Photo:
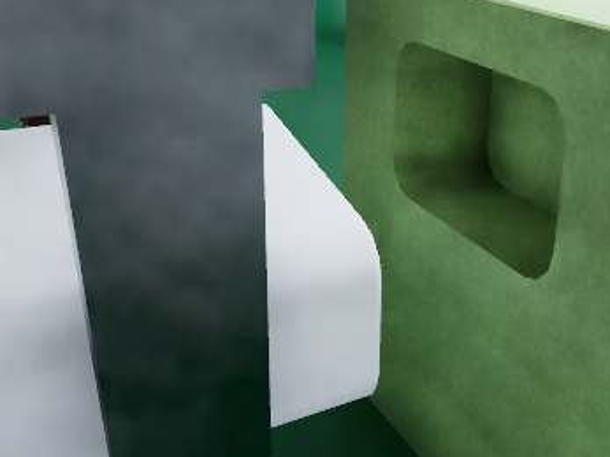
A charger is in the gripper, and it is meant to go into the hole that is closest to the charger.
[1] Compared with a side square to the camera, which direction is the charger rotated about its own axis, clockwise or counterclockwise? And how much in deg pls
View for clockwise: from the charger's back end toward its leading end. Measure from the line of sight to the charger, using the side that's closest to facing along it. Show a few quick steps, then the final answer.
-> Across its leading end, its midline runs from (312, 152) to (315, 311)
Square to the camera, that would run from (294, 145) to (333, 327)
So it's rolled about 34° clockwise
Answer: 34° clockwise

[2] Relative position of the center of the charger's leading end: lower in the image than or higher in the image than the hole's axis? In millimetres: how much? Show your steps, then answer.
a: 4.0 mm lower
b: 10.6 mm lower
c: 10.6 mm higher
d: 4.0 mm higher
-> Leading end at (313, 236), hole at (465, 150)
Gap along the axis ≈ 24.4 mm
Pushed straight in, it lands at (455, 216)
Its miss has a component of 64.1 px down in the image
Scale that way ≈ 6.05 px/mm
Offset = 64.1 / 6.05 = 10.6 mm
Answer: b

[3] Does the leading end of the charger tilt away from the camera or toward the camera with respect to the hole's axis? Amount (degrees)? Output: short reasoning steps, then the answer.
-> Leading end at (313, 236)
30 mm back along its center line: (89, 284)
If it were straight, that would be at (88, 268)
The difference has a component of 1.5 px away from the camera
At about 1.03 px/mm, that's 1.5 / 1.03 = 1.5 mm
Its back end leans asin(1.5 / 30) = 3° that way, so its leading end points toward the camera
Answer: 3° toward

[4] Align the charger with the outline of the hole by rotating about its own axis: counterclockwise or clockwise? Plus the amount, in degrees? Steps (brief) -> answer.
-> Across its leading end, its midline runs from (312, 152) to (315, 311)
Matched to the hole, that would run from (306, 147) to (320, 318)
So it's rolled about 9° clockwise
Answer: 9° counterclockwise

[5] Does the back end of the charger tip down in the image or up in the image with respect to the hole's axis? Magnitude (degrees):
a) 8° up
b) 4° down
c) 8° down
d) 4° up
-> b

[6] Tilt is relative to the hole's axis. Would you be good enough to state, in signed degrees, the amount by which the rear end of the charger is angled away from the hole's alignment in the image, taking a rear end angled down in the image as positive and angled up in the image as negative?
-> +4°

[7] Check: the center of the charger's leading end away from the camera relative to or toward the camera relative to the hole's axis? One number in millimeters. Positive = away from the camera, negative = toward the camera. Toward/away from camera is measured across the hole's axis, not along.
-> 6.0
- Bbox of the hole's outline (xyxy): [391, 34, 569, 294]
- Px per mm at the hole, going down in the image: 6.2
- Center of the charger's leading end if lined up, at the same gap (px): (319, 163)
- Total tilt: 5°
